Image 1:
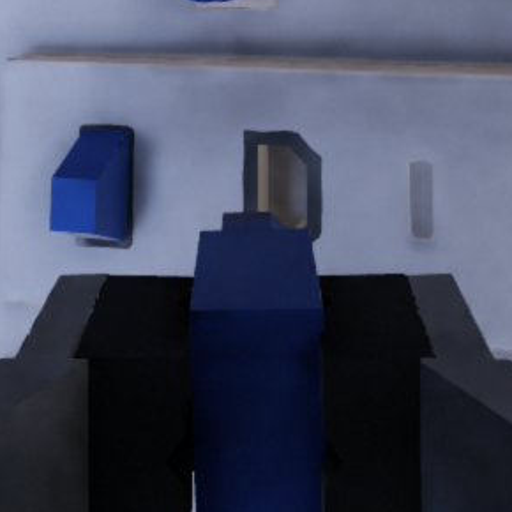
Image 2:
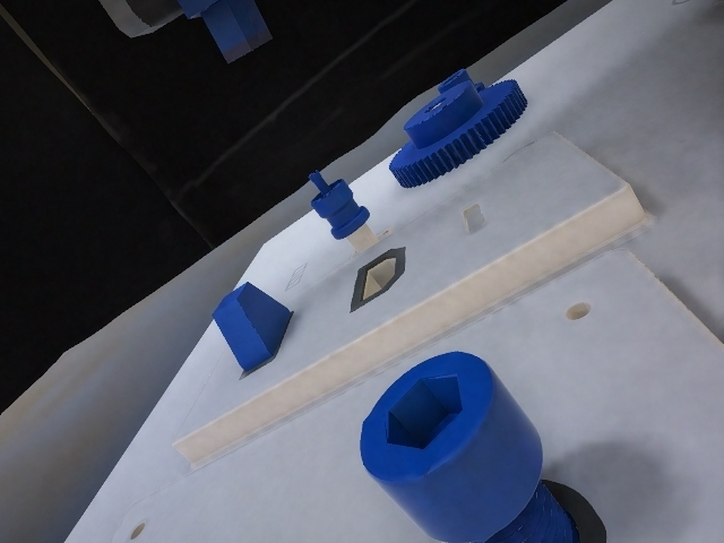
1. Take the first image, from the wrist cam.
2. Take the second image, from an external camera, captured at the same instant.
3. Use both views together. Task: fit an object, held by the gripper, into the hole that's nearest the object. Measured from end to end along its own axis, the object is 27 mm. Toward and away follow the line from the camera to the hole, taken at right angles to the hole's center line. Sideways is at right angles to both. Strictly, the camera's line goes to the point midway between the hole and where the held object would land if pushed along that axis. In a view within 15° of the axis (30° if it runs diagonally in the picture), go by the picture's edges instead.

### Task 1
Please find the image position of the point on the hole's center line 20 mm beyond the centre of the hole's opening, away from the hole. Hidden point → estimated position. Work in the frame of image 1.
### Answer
(262, 225)

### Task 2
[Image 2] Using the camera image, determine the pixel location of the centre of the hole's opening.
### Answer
(378, 274)

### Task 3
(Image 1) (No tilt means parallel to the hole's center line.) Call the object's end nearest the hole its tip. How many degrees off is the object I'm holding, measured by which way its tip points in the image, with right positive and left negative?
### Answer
-12.6°

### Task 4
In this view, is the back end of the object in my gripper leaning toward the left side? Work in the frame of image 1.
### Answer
No

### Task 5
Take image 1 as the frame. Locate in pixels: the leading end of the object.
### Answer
(257, 278)

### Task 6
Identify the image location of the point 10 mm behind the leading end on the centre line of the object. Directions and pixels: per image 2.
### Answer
(227, 3)

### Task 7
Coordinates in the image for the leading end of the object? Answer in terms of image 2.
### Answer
(252, 50)

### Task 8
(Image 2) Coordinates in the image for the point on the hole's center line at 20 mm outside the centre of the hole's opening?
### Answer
(330, 212)

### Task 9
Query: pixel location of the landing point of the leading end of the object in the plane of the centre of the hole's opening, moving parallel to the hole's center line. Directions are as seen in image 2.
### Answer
(401, 251)

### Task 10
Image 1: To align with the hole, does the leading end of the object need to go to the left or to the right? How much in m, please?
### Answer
left, 0.0030 m

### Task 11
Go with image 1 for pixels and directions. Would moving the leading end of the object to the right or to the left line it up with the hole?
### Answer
left

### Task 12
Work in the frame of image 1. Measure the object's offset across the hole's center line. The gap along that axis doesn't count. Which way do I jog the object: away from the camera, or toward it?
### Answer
away

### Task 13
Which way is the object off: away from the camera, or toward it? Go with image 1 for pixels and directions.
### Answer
toward

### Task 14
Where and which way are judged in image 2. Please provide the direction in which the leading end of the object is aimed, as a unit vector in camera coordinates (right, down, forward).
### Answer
[0.43, 0.78, 0.46]

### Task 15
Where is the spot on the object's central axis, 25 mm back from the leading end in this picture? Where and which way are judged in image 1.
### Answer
(256, 413)

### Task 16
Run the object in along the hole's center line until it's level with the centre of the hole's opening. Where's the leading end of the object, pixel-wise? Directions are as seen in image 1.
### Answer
(315, 164)

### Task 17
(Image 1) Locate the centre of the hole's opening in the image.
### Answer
(281, 193)
